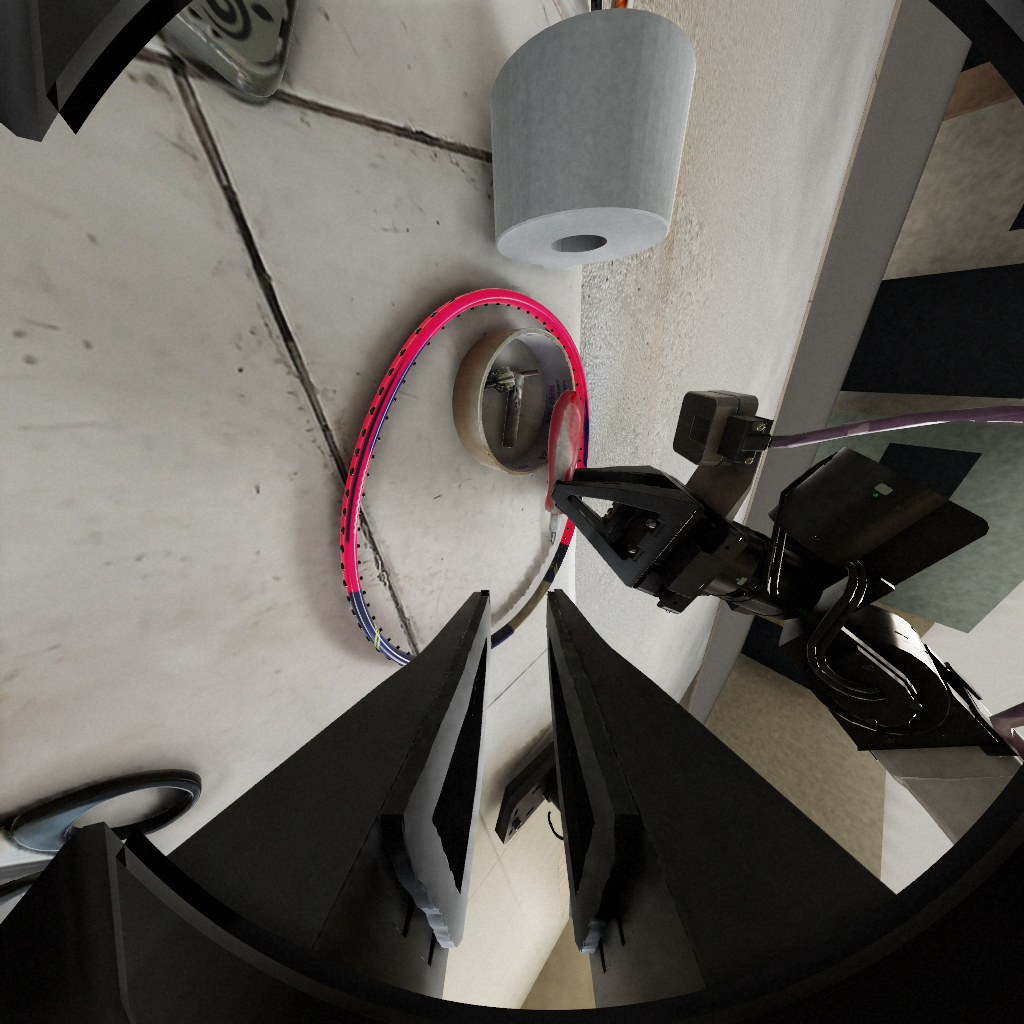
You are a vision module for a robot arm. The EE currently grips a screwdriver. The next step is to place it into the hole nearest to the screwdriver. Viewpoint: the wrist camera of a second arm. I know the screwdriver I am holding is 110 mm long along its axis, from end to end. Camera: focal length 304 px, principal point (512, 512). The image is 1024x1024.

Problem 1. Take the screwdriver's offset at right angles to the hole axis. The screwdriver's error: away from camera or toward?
Away from the camera.
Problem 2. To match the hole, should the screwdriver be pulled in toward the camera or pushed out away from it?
Pulled in
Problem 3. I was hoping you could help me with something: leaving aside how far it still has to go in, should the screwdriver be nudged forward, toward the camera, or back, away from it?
forward
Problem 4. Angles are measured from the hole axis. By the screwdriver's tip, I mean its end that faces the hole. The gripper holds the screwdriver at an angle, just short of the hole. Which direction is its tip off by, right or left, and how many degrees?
Right, 3 degrees
